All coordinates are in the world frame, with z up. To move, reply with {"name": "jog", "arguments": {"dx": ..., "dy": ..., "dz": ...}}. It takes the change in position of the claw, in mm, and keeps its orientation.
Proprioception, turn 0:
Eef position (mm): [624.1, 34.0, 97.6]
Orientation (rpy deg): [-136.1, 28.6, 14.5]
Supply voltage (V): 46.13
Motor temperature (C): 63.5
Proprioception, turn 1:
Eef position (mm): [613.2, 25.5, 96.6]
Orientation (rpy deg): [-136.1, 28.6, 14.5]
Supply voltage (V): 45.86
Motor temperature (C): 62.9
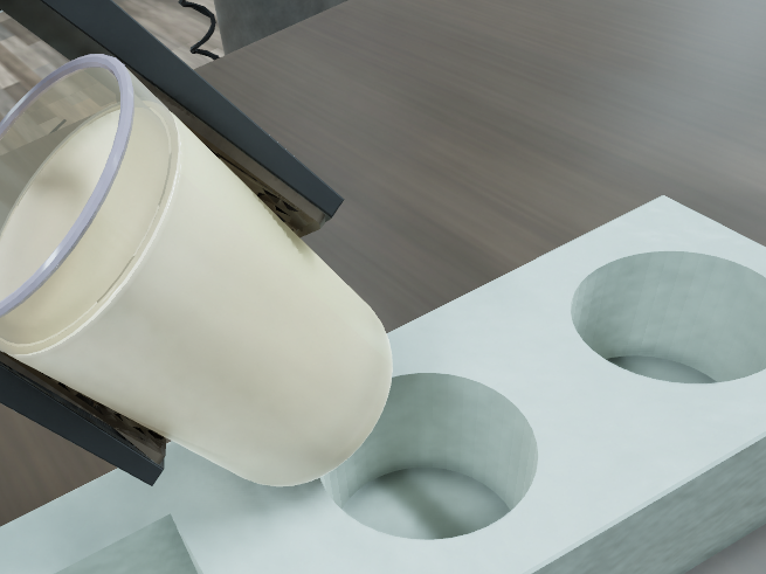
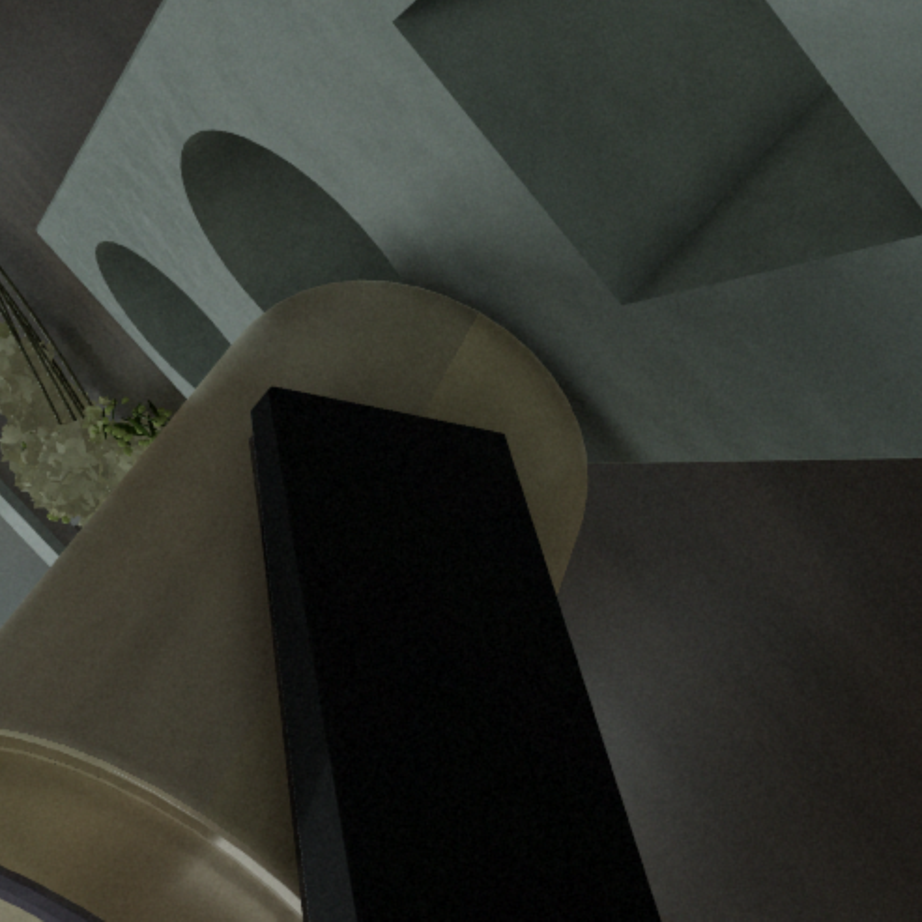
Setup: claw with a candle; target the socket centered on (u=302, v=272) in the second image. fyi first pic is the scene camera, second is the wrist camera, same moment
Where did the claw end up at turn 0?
[624.1, 34.0, 97.6]

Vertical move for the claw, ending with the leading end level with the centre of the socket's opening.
{"name": "jog", "arguments": {"dx": 0.0, "dy": 0.0, "dz": -11.7}}

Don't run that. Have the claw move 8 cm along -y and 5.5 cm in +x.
{"name": "jog", "arguments": {"dx": 55.0, "dy": -80.0, "dz": 0.0}}
